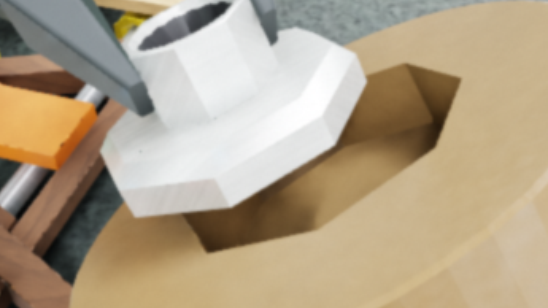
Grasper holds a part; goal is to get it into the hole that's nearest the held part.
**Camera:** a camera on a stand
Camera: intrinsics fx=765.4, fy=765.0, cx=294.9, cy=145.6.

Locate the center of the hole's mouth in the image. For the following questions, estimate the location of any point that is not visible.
(315,148)
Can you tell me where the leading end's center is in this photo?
(238,131)
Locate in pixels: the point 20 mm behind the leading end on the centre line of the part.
(189,35)
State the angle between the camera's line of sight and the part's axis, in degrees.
65°
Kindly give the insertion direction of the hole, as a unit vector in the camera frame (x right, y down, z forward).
[0.48, 0.80, 0.36]
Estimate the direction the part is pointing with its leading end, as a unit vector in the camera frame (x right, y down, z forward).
[0.38, 0.80, 0.46]
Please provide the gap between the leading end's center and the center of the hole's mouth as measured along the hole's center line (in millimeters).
7 mm
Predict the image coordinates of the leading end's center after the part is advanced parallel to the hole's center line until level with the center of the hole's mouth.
(256,161)
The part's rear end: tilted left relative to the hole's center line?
no
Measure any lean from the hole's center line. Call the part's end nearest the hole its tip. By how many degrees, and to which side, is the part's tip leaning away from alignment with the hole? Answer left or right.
5 degrees, left
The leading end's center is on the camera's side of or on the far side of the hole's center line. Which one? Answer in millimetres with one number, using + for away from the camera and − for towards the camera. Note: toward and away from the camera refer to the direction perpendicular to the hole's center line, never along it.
+10
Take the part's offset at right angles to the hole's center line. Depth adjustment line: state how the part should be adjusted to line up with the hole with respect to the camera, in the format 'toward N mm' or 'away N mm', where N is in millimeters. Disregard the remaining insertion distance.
toward 10 mm
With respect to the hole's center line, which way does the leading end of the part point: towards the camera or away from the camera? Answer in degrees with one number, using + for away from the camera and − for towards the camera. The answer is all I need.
+7
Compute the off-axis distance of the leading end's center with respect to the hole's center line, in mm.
14 mm
